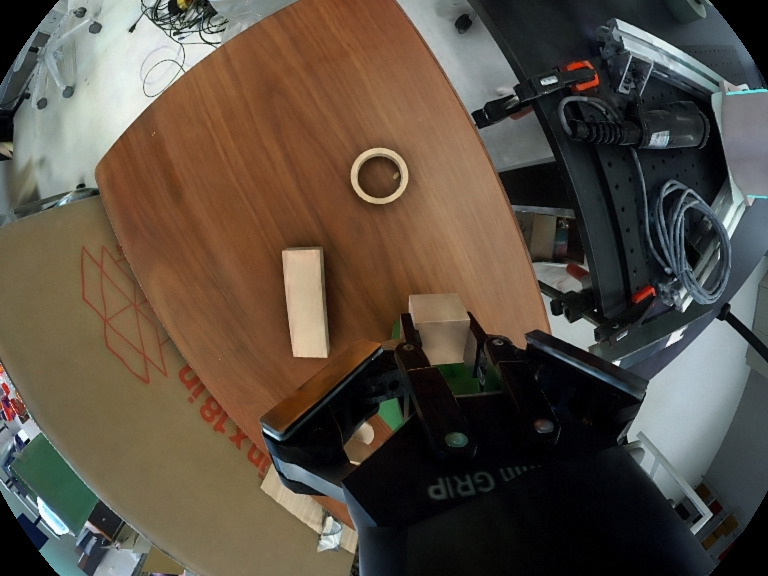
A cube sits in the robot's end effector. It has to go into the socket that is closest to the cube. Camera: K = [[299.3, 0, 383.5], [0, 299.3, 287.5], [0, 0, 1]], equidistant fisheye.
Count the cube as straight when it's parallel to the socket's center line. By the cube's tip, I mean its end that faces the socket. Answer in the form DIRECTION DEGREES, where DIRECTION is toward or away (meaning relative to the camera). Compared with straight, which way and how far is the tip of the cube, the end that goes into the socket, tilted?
away 10

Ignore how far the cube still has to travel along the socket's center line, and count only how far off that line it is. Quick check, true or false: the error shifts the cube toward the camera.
True

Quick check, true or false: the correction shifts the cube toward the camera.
False

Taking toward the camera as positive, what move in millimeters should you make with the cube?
-7.9 mm
